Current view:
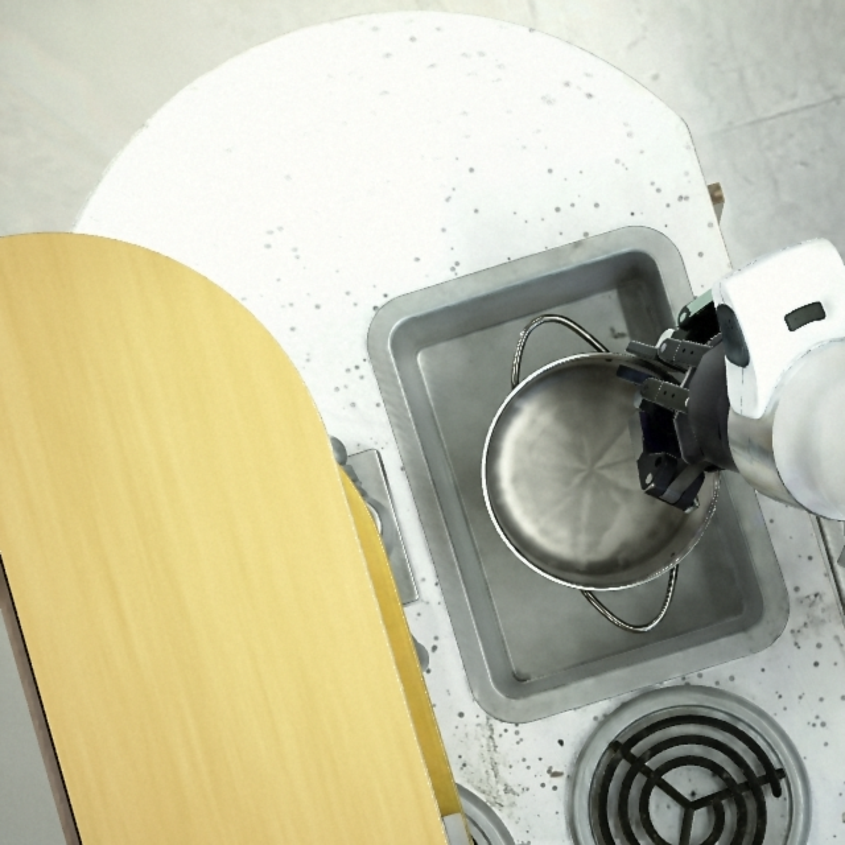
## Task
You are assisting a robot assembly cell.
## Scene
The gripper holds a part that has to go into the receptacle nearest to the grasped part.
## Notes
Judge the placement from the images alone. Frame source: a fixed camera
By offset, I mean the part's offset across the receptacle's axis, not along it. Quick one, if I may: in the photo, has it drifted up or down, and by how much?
Down, 1.4 mm
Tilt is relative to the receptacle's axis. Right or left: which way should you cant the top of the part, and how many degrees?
Left, 5 degrees
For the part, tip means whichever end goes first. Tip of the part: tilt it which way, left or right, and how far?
5° to the right
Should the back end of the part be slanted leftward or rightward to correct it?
It should be slanted leftward.
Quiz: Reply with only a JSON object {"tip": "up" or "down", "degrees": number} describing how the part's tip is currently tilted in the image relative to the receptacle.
{"tip": "up", "degrees": 6}
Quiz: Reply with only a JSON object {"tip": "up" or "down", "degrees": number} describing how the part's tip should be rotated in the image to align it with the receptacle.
{"tip": "down", "degrees": 6}
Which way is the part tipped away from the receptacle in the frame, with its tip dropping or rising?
rising
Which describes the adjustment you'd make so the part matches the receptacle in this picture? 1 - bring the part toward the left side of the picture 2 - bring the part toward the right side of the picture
1
